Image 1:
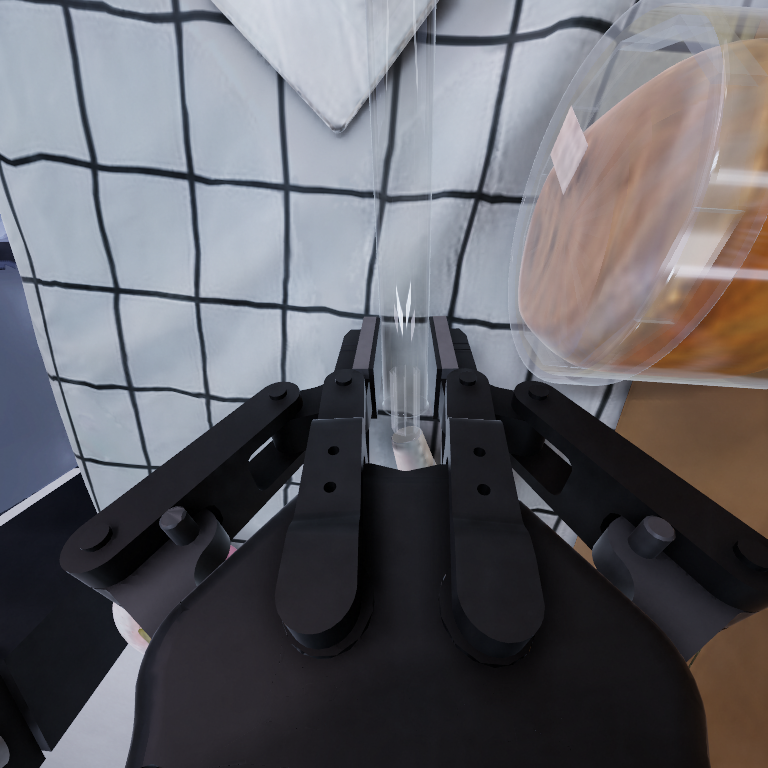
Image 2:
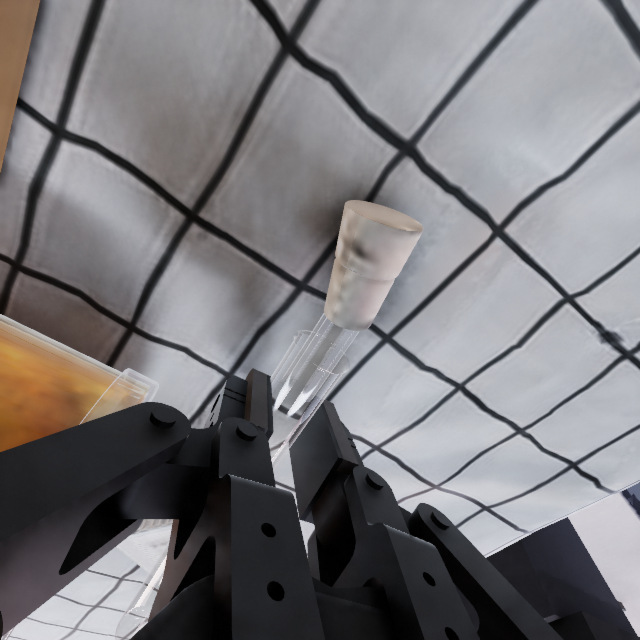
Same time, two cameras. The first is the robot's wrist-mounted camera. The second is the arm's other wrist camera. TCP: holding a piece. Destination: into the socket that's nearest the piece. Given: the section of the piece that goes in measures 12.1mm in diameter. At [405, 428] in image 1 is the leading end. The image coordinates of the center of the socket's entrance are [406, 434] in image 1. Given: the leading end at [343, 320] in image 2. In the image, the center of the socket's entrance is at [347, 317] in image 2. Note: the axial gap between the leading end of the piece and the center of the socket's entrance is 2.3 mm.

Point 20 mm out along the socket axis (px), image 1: [393, 396]
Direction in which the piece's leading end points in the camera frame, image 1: [0.04, 0.88, 0.46]
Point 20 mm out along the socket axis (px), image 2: [328, 367]
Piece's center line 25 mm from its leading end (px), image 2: [303, 378]
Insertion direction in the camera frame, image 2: [0.26, -0.82, -0.50]
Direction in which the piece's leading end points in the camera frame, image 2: [0.50, -0.79, -0.36]
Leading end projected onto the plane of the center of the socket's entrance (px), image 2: [345, 313]
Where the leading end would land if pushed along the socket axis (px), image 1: [407, 432]
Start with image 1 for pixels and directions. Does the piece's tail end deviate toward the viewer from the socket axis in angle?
Yes
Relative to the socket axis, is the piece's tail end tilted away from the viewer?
No
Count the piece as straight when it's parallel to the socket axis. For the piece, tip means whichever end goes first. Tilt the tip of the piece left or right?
Right
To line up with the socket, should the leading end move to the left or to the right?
Left
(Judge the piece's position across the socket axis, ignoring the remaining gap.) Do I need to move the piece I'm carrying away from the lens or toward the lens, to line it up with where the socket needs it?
I need to move it toward the lens.
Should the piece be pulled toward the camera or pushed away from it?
pulled
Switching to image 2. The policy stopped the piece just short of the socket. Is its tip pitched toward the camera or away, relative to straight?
Its tip is pitched away from the camera.
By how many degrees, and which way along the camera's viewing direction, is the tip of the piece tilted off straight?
9° away from the camera
